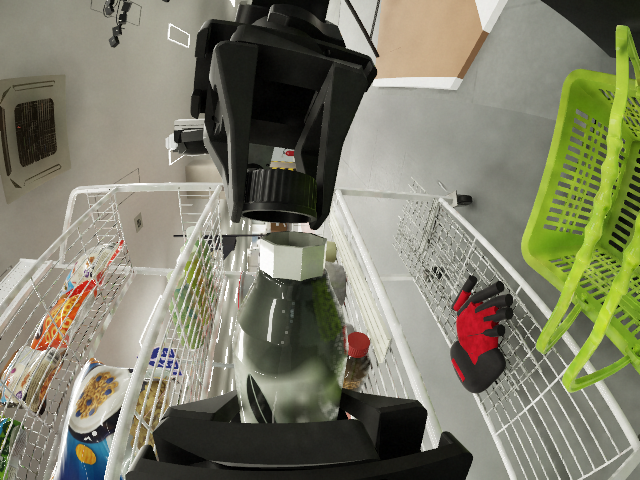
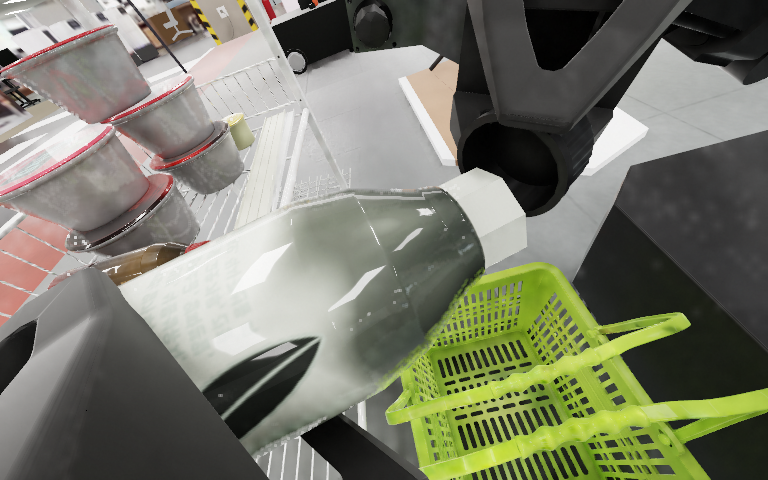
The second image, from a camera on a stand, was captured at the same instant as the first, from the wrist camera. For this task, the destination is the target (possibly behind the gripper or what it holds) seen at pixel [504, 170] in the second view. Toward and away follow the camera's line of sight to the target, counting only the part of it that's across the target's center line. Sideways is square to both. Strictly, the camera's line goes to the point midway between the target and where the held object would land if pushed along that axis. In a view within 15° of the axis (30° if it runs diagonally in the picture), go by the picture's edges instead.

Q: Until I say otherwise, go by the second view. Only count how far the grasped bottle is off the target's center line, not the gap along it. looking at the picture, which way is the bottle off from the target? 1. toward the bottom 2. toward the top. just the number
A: 1
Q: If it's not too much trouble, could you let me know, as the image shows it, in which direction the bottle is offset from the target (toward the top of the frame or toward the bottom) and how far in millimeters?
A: Toward the bottom of the frame, 6.1 mm
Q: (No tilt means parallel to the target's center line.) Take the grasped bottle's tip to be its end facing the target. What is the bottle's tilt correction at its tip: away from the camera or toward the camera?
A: The tip needs 11° away from the camera.
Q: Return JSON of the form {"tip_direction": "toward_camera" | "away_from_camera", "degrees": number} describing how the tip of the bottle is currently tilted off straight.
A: {"tip_direction": "toward_camera", "degrees": 11}
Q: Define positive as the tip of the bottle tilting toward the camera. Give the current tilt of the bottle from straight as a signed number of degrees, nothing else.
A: 11
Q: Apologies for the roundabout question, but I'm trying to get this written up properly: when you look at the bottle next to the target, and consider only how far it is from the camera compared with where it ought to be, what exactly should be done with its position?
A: Move it closer to the camera
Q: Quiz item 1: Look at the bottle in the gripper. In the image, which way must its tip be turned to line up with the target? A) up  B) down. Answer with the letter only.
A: A
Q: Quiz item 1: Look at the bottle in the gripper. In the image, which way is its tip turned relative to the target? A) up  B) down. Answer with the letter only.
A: B
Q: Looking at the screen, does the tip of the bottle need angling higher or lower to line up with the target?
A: Higher
